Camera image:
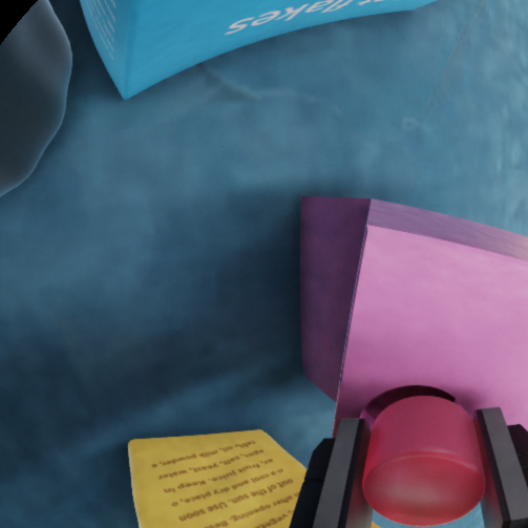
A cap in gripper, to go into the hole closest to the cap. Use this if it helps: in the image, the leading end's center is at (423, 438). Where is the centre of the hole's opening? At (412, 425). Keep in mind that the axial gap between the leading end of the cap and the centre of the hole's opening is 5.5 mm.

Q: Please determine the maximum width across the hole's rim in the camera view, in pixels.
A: 105

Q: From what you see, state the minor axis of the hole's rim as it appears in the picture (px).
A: 71

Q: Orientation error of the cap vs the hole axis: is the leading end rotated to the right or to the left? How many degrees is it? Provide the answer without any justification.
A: 5 deg right

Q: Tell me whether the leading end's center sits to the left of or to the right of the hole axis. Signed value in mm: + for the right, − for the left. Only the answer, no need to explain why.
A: 2.8

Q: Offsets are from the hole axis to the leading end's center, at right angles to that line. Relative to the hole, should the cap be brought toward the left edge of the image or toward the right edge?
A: It should be brought toward the left edge.

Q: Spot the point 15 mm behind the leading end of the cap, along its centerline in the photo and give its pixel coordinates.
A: (423, 477)

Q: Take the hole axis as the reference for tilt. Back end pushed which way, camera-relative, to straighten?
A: Away from the camera.

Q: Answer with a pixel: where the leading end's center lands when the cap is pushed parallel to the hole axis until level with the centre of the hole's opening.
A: (421, 424)
